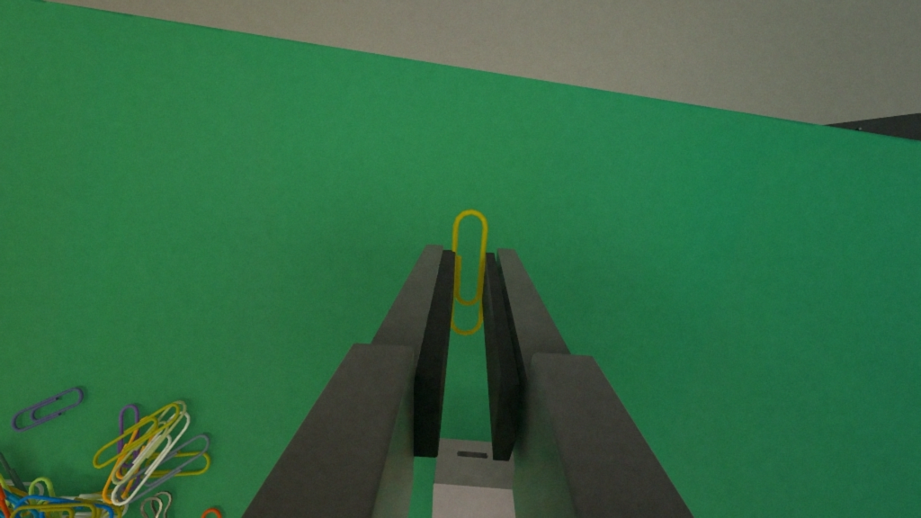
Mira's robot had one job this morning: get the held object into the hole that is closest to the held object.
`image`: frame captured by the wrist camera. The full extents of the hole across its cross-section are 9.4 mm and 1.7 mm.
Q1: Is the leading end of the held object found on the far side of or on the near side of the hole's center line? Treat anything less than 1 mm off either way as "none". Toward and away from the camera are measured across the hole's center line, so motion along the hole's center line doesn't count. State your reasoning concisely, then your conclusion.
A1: Leading end at [464, 335], hole at [472, 454]
Gap along the axis ≈ 41.1 mm
Pushed straight in, it lands at [456, 448]
Its miss has a component of 3.9 px to the far side
Scale that way ≈ 3.01 px/mm
Offset = 3.9 / 3.01 = 1.3 mm
Answer: Far side
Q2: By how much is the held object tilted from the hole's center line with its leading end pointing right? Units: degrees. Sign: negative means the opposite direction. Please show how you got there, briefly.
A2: Leading end at [464, 335]
30 mm back along its center line: [473, 221]
If it were straight, that would be at [472, 222]
The difference has a component of 0.0 px right
At about 4.5 px/mm, that's 0.0 / 4.5 = 0.0 mm
Its rear end leans asin(0.0 / 30) = 0° that way
Answer: 0
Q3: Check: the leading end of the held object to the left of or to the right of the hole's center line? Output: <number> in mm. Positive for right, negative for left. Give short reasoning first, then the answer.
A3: Leading end at [464, 335], hole at [472, 454]
Gap along the axis ≈ 41.1 mm
Pushed straight in, it lands at [456, 448]
Its miss has a component of 16.5 px left
Scale that way ≈ 3.35 px/mm
Offset = 16.5 / 3.35 = 4.9 mm
Answer: -4.9
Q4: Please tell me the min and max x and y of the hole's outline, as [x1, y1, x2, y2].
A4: [456, 450, 488, 458]
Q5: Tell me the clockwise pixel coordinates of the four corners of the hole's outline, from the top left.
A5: [456, 450], [488, 453], [488, 458], [456, 456]
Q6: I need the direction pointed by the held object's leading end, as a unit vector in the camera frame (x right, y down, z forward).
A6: [-0.06, 0.93, 0.37]
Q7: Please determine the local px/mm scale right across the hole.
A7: 3.4
